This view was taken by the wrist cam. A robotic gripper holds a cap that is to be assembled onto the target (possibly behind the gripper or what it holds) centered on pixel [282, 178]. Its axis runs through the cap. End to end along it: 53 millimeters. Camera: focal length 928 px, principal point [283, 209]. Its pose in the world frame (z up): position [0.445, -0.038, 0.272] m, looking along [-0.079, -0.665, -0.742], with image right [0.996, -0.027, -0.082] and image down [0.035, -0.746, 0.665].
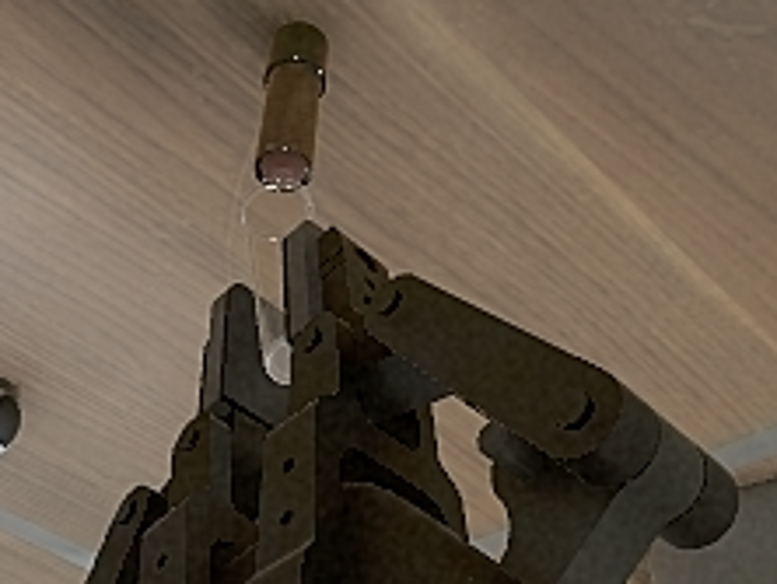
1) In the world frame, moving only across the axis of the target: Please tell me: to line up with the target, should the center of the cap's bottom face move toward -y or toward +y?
+y
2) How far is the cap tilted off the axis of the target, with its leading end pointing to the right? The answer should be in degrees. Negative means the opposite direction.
-11
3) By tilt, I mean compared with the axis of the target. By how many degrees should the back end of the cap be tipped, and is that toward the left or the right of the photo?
11°, toward the left.
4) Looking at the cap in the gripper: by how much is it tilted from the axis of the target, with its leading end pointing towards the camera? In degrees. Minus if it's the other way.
-5
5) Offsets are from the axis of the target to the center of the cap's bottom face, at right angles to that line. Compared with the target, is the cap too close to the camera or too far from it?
Too far
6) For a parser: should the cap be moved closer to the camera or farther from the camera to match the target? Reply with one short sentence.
It should be moved closer to the camera.
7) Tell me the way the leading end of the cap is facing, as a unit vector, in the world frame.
[-0.20, -0.06, -0.98]
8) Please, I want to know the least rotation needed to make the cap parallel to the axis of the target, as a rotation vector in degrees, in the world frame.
[3, -12, 0]
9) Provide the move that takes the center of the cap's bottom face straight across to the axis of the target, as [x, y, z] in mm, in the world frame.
[1.3, 5.9, 0.0]
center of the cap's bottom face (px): [276, 206]
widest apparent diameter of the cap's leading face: 72 px
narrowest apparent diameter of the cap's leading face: 56 px
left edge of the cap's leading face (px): [240, 205]
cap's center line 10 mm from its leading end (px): [281, 231]
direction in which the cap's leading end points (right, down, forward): [-0.12, -0.61, 0.78]
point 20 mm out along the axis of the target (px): [274, 233]
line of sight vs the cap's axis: 38°
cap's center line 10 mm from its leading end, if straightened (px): [272, 233]
